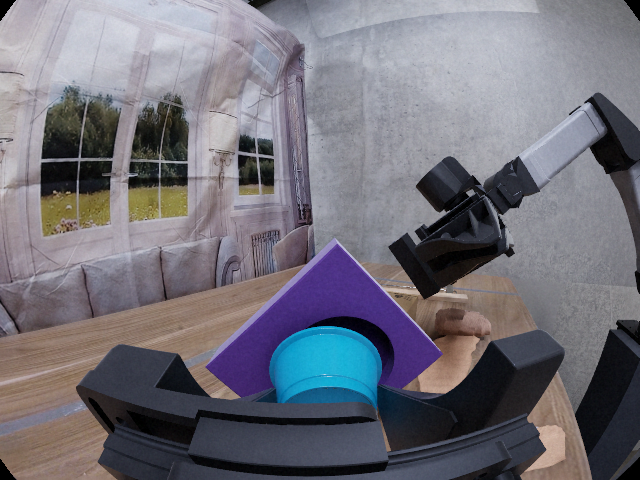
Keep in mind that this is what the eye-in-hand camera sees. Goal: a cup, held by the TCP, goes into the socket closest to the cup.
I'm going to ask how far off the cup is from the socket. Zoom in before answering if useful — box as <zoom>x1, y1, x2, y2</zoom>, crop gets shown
<zoom>200, 240, 440, 480</zoom>
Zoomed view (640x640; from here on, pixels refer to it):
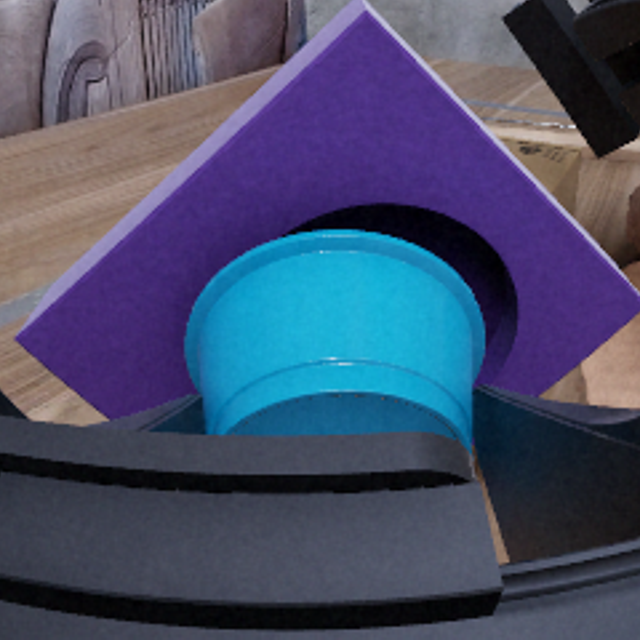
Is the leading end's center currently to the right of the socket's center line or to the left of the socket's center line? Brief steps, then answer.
Leading end at (335, 353), socket at (377, 333)
Gap along the axis ≈ 8.8 mm
Pushed straight in, it lands at (334, 335)
Its miss has a component of 42.4 px left
Scale that way ≈ 3.81 px/mm
Offset = 42.4 / 3.81 = 11.1 mm
So: left
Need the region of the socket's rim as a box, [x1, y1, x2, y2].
[232, 203, 518, 438]
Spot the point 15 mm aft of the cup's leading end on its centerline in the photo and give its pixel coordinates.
(337, 393)
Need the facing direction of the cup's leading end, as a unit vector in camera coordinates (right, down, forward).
[-0.01, -0.21, 0.98]
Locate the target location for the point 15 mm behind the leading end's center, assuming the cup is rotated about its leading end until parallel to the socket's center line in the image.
(336, 388)
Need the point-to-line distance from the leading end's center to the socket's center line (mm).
11.1
